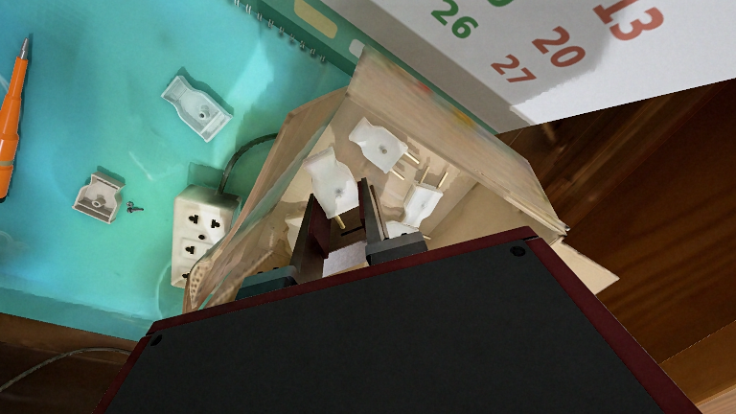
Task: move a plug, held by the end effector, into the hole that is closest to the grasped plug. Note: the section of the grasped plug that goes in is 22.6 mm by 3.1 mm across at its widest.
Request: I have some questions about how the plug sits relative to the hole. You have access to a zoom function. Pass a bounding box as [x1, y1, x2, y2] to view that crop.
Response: [260, 130, 410, 280]
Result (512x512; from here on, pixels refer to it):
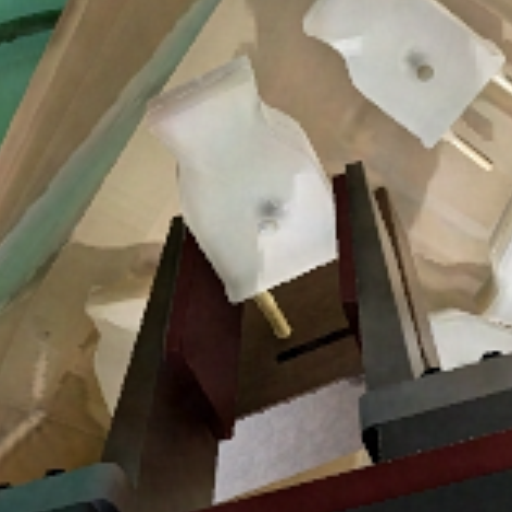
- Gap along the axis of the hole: 1 mm
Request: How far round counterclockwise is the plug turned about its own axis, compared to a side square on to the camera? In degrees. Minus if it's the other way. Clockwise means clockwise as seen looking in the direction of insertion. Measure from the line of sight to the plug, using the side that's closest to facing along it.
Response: -9
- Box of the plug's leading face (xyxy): [277, 290, 372, 341]
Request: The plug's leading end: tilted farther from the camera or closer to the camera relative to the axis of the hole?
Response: Farther
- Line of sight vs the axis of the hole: 58°
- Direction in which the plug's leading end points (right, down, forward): [0.35, 0.70, 0.62]
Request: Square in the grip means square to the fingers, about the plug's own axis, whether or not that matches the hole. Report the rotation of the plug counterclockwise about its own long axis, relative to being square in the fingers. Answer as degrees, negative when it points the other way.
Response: +8
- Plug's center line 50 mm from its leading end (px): (220, 135)
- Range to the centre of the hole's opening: 18.8 cm
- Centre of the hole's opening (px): (324, 340)
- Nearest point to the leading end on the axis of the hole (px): (322, 335)
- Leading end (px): (324, 315)
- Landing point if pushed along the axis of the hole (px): (327, 320)
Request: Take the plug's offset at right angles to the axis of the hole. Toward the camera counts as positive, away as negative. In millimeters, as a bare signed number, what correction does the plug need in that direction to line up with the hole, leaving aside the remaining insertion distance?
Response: 7
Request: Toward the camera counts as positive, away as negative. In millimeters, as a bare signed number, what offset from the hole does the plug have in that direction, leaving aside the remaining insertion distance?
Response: -7
